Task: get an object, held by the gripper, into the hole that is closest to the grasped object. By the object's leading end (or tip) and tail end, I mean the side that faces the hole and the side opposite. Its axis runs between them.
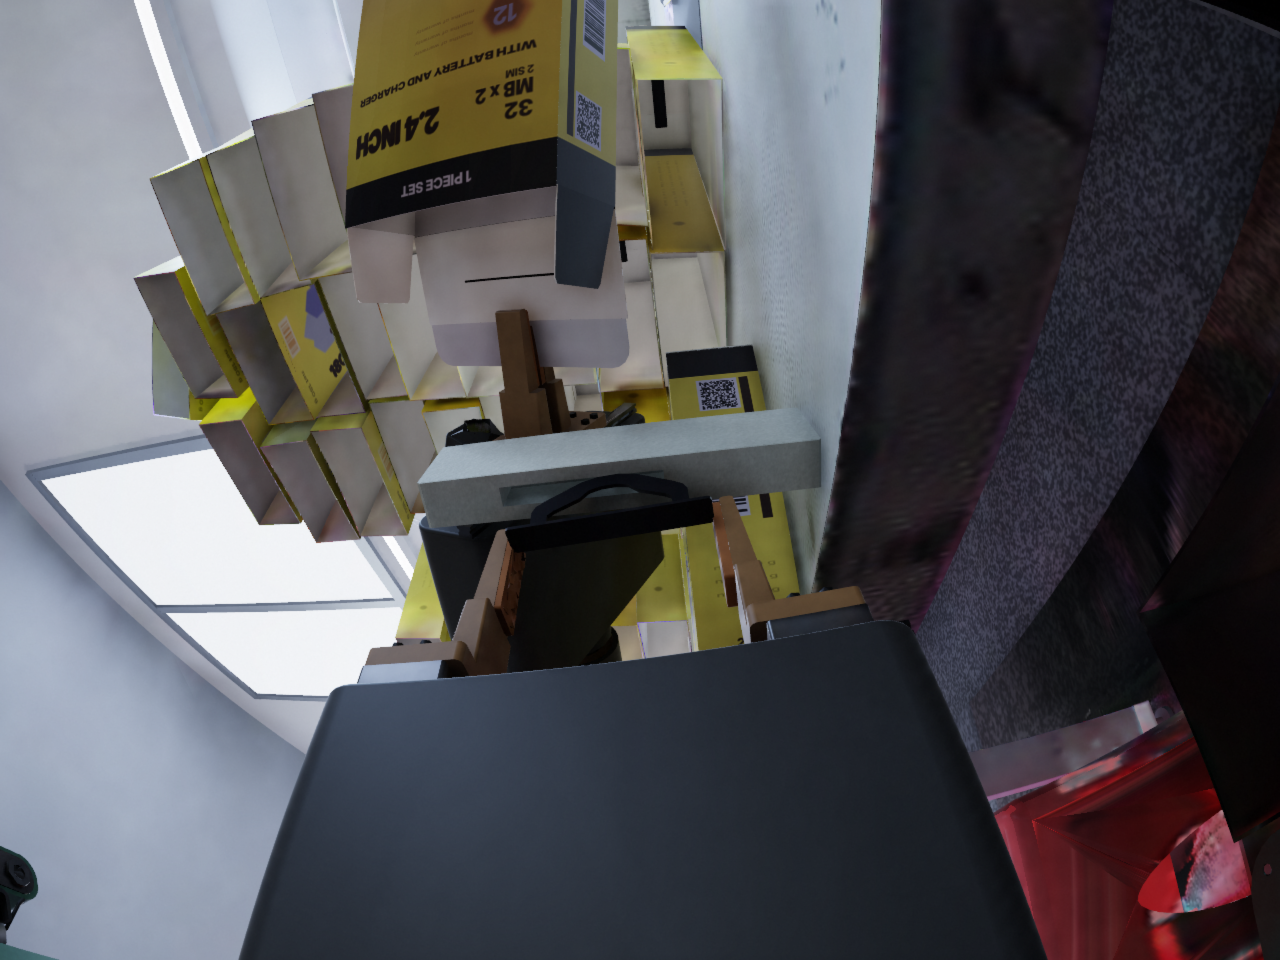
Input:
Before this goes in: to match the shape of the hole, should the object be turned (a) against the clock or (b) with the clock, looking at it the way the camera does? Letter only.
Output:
b

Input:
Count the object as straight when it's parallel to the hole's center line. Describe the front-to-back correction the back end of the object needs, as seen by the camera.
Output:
Leaning toward the camera

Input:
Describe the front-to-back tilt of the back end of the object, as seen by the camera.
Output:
Leaning away from the camera

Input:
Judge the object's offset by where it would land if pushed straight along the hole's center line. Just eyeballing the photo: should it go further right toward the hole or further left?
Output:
It should go further left.

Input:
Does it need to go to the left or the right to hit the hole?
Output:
left

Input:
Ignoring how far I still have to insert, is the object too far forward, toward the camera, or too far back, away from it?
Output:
It's too far forward.

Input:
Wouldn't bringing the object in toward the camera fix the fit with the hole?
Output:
No

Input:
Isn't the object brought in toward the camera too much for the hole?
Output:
Yes

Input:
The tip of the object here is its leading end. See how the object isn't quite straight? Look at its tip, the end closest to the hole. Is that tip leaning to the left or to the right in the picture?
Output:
Left

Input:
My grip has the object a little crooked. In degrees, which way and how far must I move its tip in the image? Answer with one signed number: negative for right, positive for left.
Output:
-4°

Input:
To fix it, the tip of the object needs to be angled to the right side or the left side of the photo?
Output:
It needs to be angled to the right side.
